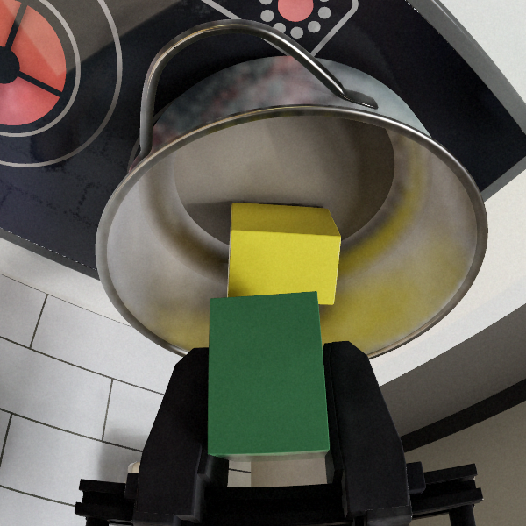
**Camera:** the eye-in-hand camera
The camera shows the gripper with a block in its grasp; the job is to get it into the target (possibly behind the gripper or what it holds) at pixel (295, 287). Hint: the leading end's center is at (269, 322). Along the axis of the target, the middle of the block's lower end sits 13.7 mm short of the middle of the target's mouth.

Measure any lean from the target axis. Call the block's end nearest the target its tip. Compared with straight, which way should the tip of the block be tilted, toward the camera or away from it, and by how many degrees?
Away from the camera, 12°
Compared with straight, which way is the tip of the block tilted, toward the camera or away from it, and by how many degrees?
Toward the camera, 12°
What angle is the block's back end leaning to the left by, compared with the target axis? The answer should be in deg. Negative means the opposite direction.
1
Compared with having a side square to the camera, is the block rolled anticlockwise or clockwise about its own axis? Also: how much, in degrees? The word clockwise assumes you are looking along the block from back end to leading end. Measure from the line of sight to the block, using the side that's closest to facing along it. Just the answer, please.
4 degrees anticlockwise
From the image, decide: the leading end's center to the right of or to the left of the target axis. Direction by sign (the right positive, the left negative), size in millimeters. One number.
-8.2
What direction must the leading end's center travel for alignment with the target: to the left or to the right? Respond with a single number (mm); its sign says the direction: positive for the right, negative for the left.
8.2
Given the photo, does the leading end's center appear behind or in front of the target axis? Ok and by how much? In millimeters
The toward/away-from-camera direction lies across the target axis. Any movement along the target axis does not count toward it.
2.2 mm in front
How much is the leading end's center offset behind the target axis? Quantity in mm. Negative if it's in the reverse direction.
-2.2
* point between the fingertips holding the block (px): (273, 365)
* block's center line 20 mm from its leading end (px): (272, 392)
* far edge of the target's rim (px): (297, 372)
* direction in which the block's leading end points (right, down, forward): [-0.03, -0.86, 0.50]
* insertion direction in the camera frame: [-0.02, -0.74, 0.67]
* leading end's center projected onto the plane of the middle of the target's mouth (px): (268, 284)
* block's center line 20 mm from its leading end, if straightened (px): (272, 387)
